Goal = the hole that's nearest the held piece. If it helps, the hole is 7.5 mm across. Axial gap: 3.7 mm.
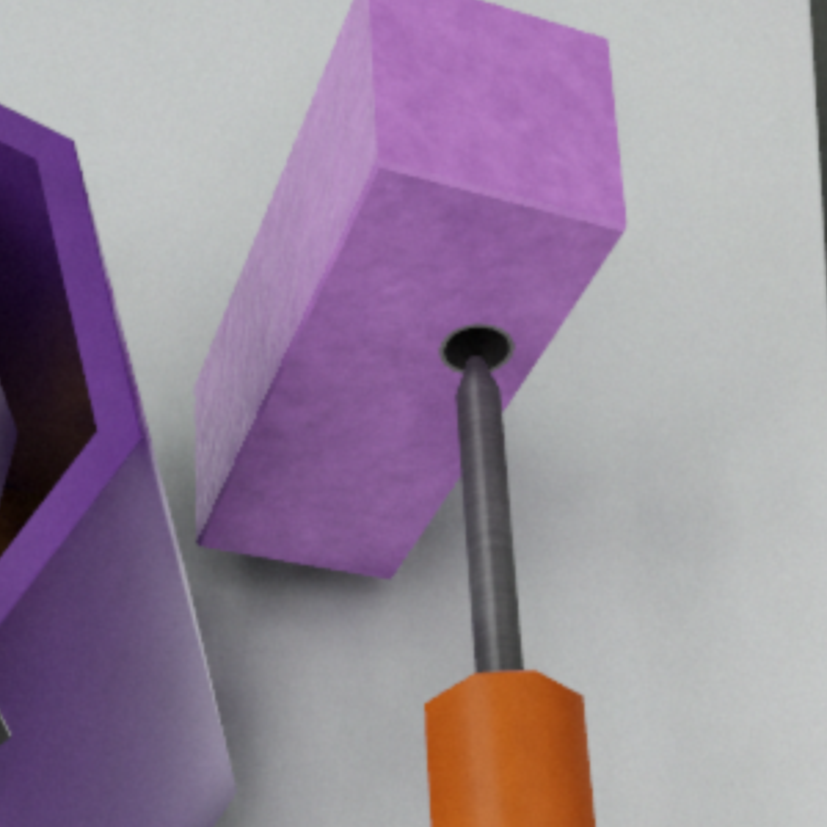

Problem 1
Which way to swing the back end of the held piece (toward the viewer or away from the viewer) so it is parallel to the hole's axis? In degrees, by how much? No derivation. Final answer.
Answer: away, 3 deg
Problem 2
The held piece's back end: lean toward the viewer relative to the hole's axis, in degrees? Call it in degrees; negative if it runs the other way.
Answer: 3
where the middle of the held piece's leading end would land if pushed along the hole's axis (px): (473,332)
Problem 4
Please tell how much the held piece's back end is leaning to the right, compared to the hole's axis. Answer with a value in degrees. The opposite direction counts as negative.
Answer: 0
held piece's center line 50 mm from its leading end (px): (505,751)
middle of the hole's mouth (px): (476,349)
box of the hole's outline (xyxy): [444, 327, 509, 371]
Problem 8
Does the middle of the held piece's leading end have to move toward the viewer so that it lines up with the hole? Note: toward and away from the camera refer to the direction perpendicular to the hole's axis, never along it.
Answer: no
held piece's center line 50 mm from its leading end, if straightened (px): (503,765)
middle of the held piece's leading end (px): (475,359)
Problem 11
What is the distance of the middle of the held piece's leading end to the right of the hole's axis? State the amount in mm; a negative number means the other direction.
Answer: -0.2
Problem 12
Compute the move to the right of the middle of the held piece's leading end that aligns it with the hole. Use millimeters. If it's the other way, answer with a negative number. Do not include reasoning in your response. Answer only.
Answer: 0.2
